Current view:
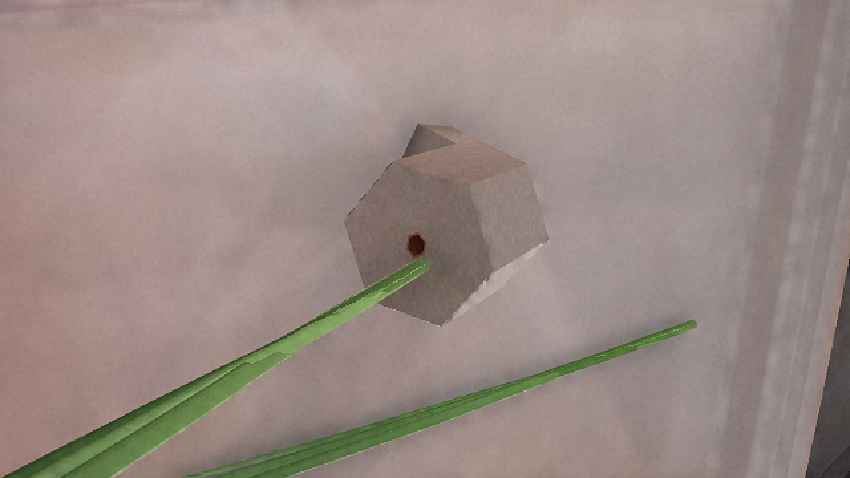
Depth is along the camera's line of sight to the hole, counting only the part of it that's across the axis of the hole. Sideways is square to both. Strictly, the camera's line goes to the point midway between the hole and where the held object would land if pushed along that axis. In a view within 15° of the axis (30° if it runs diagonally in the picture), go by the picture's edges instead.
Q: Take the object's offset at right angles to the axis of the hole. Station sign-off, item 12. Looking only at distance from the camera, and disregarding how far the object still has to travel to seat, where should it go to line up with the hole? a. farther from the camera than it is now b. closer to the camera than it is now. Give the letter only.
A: a
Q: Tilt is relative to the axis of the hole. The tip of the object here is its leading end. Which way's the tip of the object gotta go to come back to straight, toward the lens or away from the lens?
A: Toward
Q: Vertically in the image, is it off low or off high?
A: Low
